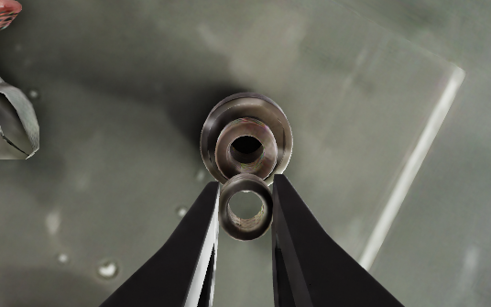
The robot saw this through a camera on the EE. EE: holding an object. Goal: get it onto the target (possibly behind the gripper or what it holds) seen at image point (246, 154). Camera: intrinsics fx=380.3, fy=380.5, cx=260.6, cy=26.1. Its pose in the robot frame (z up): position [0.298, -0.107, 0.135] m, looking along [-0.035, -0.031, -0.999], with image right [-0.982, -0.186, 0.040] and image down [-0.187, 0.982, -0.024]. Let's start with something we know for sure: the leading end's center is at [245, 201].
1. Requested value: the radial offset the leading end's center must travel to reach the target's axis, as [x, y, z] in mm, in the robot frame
[2.2, -12.7, 0.0]

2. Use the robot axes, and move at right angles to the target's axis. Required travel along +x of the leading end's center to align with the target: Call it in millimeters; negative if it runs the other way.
2

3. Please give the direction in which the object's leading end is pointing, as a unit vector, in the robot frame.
[-0.02, 0.14, -0.99]

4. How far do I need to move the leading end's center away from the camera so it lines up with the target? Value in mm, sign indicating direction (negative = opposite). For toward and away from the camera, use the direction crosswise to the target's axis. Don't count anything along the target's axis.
-13

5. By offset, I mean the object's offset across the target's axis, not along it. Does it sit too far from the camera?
Yes.

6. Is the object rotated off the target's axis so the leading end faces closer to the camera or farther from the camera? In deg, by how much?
8° farther
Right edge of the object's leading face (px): [273, 200]
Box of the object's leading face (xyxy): [218, 172, 272, 230]
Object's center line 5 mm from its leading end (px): [245, 206]
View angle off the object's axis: 15°
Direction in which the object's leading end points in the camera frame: [-0.04, 0.16, 0.99]
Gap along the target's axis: 2 mm
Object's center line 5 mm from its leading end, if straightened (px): [245, 208]
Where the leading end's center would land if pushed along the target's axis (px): [245, 197]
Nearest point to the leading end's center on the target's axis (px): [246, 156]
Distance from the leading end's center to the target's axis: 13 mm
